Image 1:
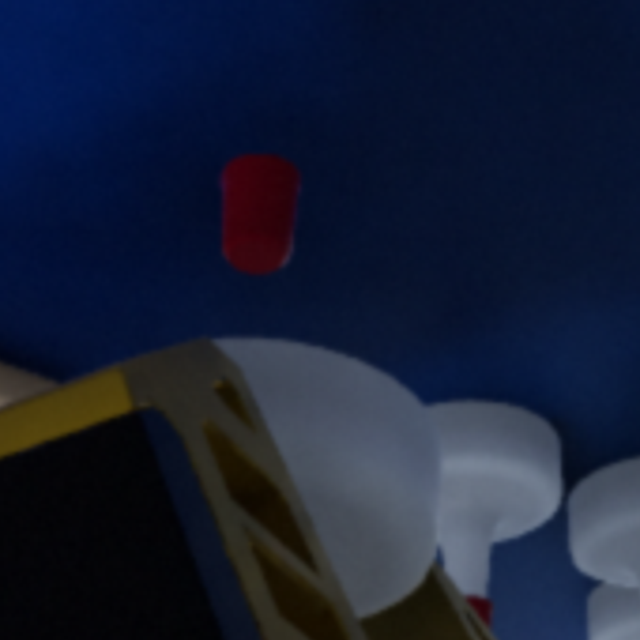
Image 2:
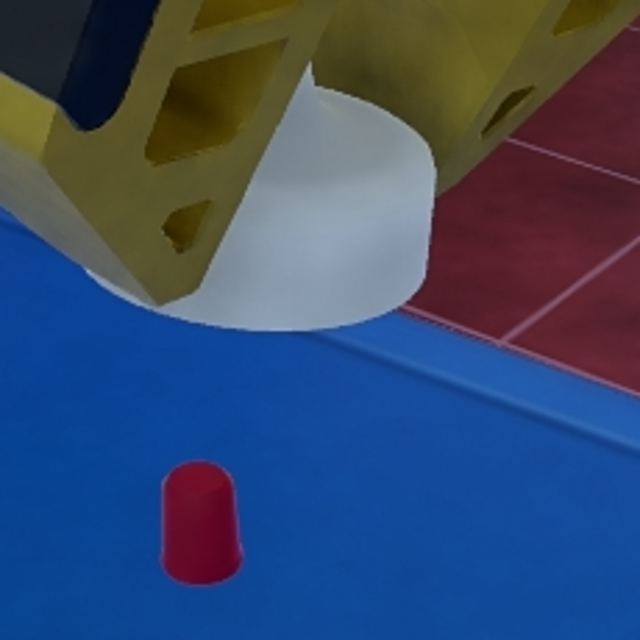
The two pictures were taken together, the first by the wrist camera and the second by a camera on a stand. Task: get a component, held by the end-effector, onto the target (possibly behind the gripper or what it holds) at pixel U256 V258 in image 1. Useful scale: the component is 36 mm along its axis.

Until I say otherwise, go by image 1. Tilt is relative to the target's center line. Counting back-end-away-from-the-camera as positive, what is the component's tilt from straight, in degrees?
-5 degrees

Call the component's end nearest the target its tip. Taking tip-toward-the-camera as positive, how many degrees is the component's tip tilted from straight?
-5 degrees

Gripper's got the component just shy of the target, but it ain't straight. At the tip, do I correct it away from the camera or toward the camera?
Toward

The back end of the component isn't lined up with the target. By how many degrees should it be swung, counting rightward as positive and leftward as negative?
+3°

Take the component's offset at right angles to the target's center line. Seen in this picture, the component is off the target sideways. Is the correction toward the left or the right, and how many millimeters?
Toward the left, 1.9 mm

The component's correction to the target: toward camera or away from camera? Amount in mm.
Away from camera, 5.9 mm.

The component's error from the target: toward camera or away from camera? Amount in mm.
Toward camera, 5.9 mm.

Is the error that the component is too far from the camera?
No
